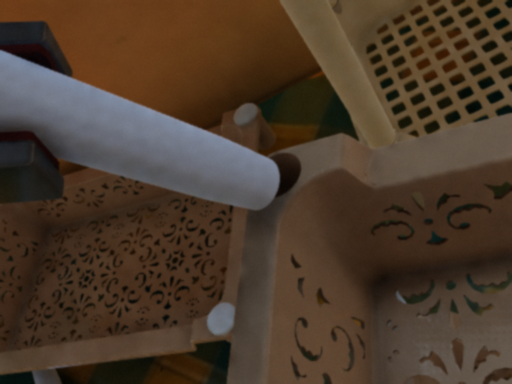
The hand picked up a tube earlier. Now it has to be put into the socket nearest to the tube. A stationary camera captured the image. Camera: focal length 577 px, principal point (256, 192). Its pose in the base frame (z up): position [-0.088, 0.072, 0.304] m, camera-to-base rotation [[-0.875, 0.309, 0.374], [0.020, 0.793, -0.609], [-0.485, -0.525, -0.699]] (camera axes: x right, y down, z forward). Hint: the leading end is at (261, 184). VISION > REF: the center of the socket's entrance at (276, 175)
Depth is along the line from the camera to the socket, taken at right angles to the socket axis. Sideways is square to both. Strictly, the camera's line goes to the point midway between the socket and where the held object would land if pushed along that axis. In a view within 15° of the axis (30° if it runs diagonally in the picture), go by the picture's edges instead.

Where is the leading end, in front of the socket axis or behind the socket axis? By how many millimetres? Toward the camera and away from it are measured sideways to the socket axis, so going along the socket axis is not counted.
6.3 mm in front
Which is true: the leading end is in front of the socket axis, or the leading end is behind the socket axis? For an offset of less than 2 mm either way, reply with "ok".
In front
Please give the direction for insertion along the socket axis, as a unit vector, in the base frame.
[0.00, 0.00, -1.00]
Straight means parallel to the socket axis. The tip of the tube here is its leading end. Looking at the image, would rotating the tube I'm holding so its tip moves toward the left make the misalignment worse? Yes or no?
No
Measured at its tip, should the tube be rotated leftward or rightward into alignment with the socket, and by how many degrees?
Leftward, 22°
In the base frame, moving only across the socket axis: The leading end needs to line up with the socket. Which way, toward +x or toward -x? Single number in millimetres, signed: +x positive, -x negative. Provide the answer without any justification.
-1.4
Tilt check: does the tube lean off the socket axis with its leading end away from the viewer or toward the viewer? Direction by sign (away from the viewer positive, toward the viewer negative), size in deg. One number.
1
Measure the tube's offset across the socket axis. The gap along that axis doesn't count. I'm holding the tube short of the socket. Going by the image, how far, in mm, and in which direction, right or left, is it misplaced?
5.0 mm, left
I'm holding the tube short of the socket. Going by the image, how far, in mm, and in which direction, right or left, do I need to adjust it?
5.0 mm, right
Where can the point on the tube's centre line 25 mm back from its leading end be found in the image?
(190, 160)
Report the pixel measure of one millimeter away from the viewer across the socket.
2.3
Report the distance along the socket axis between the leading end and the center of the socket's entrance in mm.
7.5 mm
